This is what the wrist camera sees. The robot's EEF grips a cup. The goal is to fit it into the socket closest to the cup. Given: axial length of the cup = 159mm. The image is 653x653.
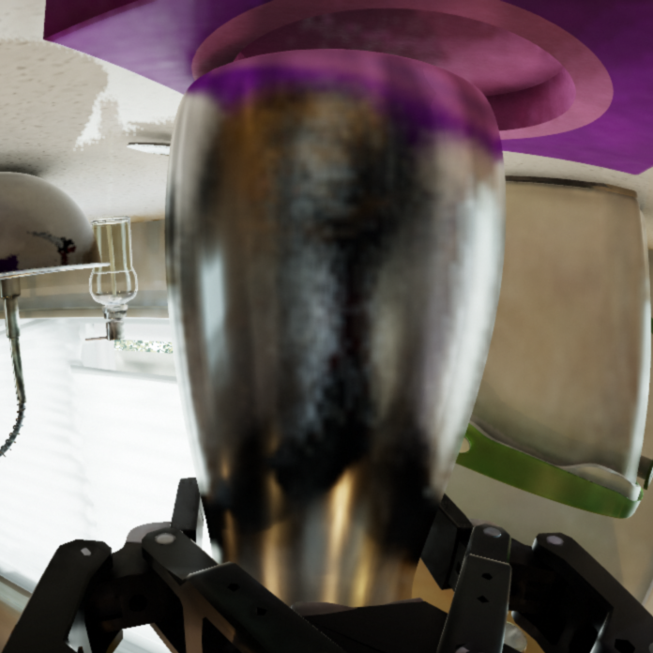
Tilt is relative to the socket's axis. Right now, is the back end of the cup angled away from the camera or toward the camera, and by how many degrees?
Away from the camera, 4 degrees
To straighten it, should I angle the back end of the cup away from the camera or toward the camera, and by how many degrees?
Toward the camera, 4 degrees
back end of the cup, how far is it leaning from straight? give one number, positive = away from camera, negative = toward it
+4°
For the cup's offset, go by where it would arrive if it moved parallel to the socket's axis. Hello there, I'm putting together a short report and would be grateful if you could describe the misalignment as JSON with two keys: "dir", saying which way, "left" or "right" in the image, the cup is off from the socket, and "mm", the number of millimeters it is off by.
{"dir": "left", "mm": 16.9}
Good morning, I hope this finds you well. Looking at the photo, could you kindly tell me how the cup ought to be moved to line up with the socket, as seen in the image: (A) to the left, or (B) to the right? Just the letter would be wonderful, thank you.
B
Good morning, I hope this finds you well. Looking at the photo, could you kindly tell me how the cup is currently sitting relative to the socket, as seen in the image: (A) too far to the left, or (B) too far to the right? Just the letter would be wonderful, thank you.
A
